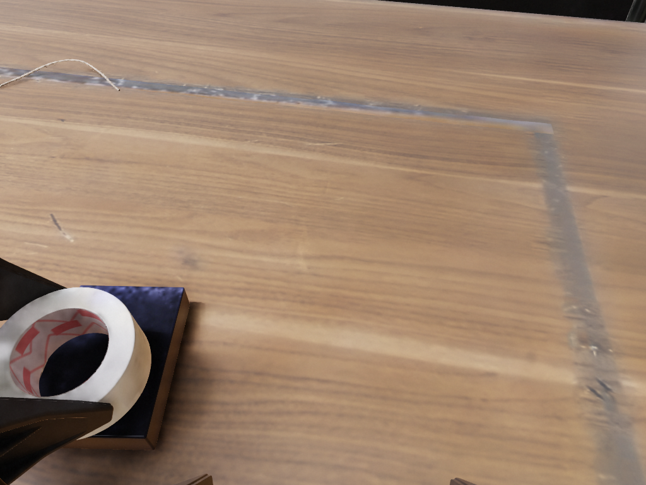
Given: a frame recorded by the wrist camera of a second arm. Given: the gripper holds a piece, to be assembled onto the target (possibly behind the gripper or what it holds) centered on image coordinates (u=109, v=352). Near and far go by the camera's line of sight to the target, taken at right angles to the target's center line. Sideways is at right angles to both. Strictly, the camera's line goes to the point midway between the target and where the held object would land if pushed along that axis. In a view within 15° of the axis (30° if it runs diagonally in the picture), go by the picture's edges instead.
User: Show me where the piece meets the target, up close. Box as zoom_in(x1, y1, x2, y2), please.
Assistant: zoom_in(0, 155, 330, 485)
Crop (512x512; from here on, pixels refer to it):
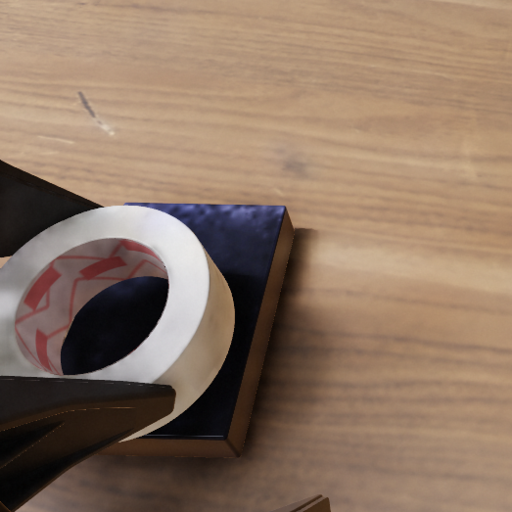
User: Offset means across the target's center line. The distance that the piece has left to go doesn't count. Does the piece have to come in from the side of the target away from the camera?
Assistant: No
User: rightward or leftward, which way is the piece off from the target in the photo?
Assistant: leftward
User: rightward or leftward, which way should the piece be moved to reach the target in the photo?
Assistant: rightward
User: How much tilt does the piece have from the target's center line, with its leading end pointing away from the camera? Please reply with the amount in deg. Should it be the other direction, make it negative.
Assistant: 4
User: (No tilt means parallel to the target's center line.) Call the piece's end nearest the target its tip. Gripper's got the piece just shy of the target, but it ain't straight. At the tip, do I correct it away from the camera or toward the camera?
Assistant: Toward
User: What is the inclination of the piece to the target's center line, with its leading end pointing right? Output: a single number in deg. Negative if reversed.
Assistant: 4
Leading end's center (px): [130, 336]
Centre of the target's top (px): [169, 306]
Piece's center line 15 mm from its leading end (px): [111, 318]
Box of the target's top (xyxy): [20, 200, 287, 440]
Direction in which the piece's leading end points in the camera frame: [-0.02, 0.58, 0.81]
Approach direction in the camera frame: [-0.01, 0.66, 0.75]
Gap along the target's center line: 16 mm
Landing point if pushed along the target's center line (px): [148, 358]
